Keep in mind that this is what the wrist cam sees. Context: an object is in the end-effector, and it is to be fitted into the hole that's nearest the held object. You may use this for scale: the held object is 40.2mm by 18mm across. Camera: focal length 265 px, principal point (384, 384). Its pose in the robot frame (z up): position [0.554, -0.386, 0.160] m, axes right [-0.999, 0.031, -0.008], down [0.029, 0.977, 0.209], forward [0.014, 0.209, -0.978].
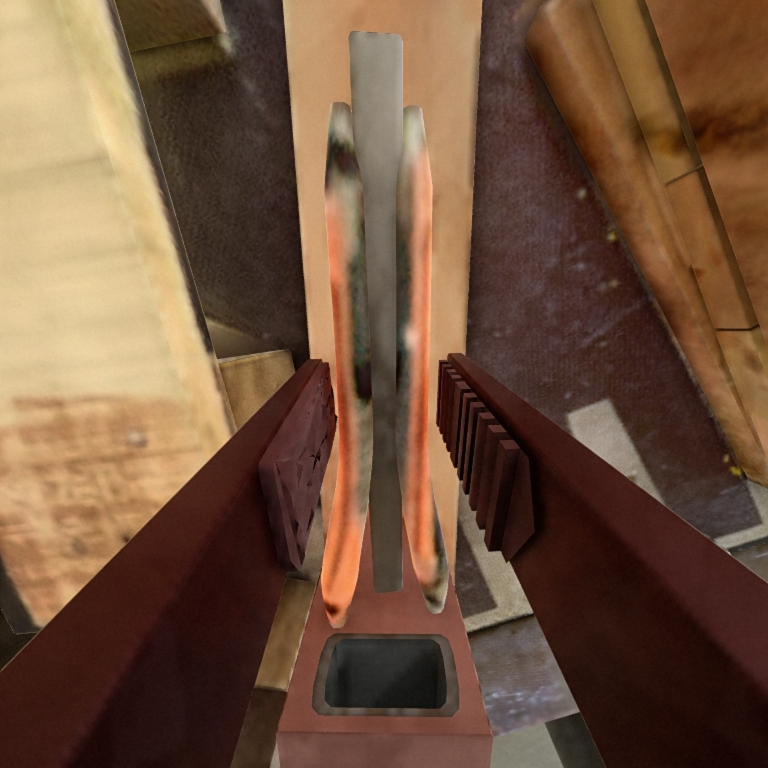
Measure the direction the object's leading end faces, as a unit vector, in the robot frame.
[0.01, 1.00, -0.09]

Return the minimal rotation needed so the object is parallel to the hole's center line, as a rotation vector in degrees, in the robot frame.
[5, 0, 0]

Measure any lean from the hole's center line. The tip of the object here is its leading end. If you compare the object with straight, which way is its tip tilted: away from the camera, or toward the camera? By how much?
Away from the camera, 5 degrees

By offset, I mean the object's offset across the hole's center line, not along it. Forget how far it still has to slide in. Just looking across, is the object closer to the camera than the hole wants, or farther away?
farther away

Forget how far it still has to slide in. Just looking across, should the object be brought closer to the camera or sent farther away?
closer

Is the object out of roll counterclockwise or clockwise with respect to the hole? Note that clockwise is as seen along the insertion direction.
Counterclockwise

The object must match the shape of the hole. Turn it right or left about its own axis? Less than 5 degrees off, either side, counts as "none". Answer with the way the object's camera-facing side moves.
Left

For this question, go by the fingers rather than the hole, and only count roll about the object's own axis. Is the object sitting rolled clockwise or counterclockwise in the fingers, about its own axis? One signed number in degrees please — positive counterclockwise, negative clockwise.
5

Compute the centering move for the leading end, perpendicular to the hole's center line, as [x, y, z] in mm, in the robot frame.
[0.1, 0.0, 4.0]
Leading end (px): (386, 590)
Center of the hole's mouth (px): (386, 670)
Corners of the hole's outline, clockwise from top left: (333, 638), (440, 639), (451, 708), (321, 707)
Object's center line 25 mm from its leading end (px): (384, 532)
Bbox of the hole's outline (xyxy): [321, 638, 451, 708]
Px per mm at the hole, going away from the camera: 3.6
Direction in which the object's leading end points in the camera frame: [0.02, 0.96, 0.29]
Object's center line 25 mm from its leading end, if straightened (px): (385, 527)
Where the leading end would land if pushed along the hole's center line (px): (386, 656)
